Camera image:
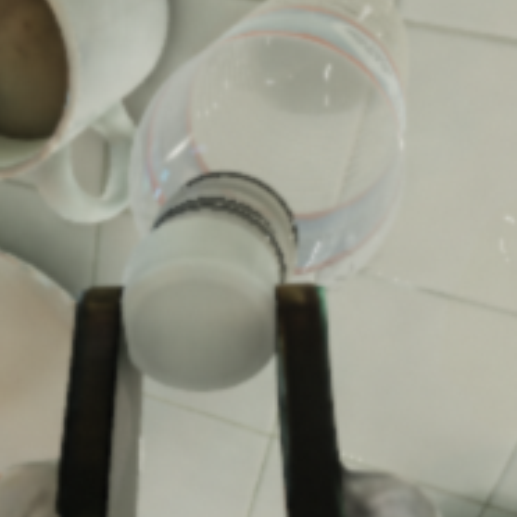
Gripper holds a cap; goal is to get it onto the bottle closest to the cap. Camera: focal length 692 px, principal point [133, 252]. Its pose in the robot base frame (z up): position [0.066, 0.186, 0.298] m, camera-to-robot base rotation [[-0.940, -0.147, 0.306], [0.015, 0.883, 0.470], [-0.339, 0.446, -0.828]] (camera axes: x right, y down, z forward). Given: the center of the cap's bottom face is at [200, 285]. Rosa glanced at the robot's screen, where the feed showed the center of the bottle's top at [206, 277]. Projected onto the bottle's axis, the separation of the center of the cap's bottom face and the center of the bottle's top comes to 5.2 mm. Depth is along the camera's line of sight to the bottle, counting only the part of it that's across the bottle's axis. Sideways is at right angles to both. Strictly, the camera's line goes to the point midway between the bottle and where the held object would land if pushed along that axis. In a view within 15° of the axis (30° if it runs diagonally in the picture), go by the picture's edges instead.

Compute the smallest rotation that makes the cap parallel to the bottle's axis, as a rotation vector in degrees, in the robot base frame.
[4, 13, 0]
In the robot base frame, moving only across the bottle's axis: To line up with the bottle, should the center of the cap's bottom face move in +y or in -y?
+y
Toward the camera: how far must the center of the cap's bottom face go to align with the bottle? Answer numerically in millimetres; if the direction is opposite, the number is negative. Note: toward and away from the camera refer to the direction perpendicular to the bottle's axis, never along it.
-1
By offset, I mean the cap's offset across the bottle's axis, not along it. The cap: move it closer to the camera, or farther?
Farther
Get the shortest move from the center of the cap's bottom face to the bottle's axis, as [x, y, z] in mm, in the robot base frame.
[0.2, 1.5, 0.0]
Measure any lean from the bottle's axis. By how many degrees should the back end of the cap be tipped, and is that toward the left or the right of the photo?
14.0°, toward the left.
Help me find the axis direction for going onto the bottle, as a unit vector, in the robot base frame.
[0.00, 0.00, -1.00]
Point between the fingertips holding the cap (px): [200, 310]
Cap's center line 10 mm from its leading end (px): [198, 322]
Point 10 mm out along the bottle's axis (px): [191, 307]
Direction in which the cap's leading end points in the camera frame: [0.11, -0.53, 0.84]
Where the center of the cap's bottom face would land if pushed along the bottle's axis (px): [207, 270]
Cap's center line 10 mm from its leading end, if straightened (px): [183, 316]
